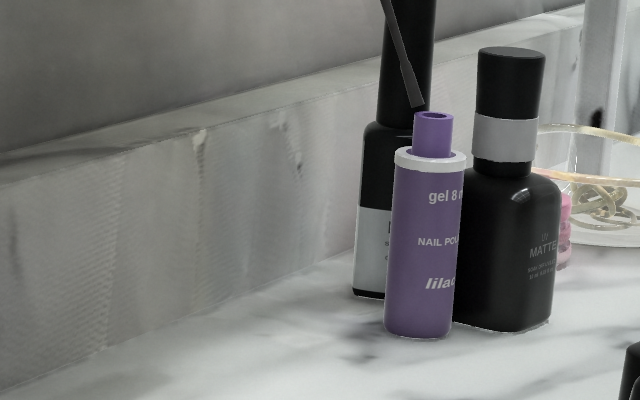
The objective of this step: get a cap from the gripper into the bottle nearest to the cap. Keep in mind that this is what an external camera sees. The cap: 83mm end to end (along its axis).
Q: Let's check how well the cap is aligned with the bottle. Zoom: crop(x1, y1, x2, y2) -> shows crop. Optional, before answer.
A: crop(350, 20, 500, 170)
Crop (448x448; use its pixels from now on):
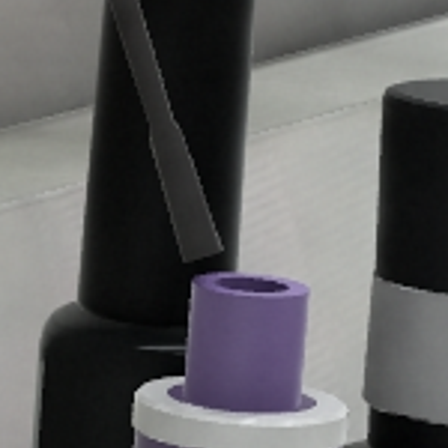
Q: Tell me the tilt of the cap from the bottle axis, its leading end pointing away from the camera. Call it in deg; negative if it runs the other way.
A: -8
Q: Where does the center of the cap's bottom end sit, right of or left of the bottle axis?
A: left
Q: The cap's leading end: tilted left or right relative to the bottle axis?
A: right
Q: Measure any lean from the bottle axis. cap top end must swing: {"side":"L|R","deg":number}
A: {"side":"R","deg":22}
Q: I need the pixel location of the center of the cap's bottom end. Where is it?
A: [203, 256]
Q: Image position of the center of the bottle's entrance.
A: [251, 285]
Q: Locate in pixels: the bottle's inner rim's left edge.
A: [212, 281]
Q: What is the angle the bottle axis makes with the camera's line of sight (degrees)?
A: 79 degrees
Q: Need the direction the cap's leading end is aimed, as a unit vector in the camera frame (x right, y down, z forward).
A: [0.30, 0.95, 0.07]
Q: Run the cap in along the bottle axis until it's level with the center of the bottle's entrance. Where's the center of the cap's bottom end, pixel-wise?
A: [201, 282]
